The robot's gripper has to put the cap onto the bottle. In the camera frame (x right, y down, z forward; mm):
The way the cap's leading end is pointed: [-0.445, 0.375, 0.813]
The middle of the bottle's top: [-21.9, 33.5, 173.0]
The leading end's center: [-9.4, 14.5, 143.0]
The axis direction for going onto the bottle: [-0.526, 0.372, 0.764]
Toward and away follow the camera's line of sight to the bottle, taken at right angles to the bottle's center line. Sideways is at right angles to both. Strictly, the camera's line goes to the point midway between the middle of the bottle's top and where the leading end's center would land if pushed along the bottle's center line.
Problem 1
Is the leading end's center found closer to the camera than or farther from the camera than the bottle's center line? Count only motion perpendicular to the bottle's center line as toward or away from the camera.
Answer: closer
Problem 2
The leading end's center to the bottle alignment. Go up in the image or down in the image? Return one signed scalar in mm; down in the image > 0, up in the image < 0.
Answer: 8
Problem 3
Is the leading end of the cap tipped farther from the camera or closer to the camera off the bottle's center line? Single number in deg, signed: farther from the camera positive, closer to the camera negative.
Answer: 5
